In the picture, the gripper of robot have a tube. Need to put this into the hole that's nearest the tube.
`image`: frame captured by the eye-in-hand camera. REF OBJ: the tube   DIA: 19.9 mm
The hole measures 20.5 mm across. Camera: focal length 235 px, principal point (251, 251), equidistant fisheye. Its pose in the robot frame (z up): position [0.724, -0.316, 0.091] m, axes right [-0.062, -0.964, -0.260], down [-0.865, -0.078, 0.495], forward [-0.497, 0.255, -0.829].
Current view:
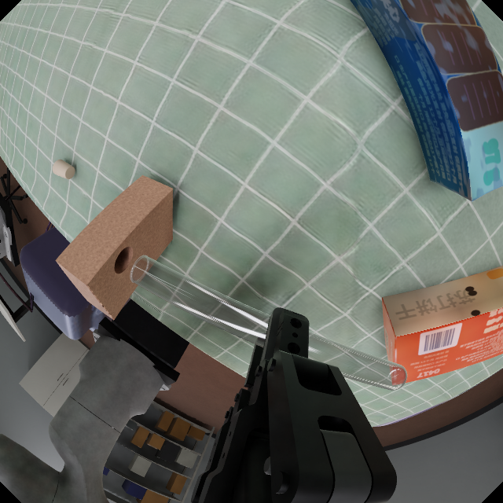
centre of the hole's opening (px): (123, 260)
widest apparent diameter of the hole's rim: 30 px
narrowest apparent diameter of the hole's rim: 14 px
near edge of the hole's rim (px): (117, 256)
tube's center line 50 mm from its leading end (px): (206, 303)
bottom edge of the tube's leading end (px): (132, 282)
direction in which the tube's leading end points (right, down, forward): [-0.91, -0.40, 0.08]
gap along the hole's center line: 13.8 mm
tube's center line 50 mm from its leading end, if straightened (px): (206, 305)
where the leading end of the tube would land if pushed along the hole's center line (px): (123, 259)
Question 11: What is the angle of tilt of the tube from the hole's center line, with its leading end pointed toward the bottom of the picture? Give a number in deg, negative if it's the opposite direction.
1
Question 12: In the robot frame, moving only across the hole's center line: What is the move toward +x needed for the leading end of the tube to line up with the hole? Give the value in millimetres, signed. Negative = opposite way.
-1.3
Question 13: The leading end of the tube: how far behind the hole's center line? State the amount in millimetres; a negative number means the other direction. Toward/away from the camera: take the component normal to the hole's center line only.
-1.5
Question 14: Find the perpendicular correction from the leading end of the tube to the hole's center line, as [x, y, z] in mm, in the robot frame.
[-1.3, 0.6, -0.6]
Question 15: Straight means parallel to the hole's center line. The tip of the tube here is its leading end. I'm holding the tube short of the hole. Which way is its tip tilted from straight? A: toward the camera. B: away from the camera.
B
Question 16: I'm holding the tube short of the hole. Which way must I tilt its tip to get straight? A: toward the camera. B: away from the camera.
A
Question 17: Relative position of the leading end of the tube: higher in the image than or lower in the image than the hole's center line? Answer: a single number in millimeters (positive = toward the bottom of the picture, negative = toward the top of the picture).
-0.5
